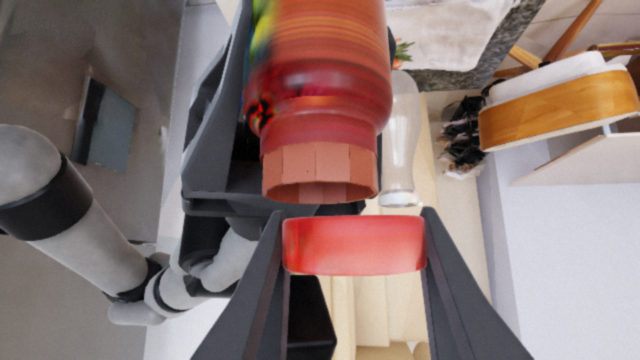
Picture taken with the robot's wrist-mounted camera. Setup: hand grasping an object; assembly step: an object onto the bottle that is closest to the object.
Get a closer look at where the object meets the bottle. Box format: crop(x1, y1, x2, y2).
crop(190, 50, 500, 360)
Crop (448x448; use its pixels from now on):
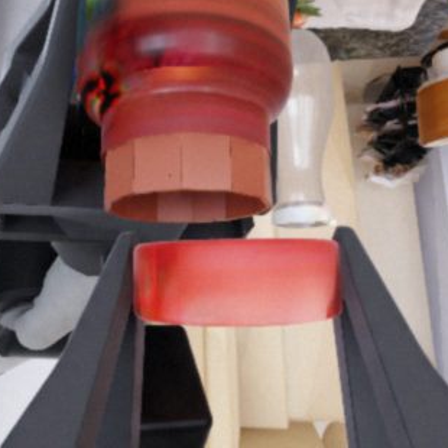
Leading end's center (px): [234, 242]
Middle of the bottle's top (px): [187, 209]
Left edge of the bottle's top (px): [104, 210]
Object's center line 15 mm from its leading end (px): [236, 308]
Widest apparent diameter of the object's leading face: 204 px
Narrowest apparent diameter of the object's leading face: 7 px
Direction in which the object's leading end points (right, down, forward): [-0.02, -0.99, 0.15]
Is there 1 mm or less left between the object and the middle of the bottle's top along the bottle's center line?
No
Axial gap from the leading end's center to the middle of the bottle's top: 9 mm
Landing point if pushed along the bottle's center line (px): [233, 206]
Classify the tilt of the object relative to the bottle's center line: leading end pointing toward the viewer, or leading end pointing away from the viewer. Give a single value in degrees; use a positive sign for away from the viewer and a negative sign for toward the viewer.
-6
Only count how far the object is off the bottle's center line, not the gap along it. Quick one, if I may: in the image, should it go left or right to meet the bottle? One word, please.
left
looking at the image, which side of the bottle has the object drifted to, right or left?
right
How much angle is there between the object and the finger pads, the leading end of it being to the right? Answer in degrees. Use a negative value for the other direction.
0
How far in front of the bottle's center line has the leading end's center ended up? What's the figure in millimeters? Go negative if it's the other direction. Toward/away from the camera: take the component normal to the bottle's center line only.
2
